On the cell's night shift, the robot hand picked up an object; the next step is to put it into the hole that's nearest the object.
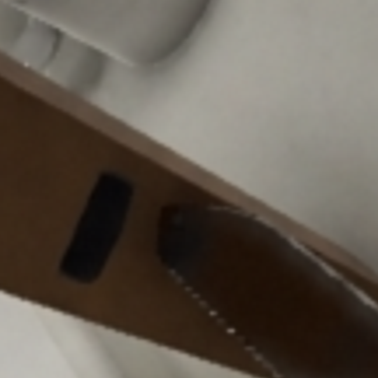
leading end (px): [162, 214]
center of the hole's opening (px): [99, 230]
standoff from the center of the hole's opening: 1.1 mm
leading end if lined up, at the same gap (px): [102, 232]
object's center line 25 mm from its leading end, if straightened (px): [233, 281]
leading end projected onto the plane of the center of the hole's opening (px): [159, 211]
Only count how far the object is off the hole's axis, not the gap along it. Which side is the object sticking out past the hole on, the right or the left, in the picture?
right
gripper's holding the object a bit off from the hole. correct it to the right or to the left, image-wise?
to the left
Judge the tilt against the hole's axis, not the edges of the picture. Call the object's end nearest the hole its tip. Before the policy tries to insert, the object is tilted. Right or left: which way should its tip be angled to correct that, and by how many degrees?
Right, 2 degrees
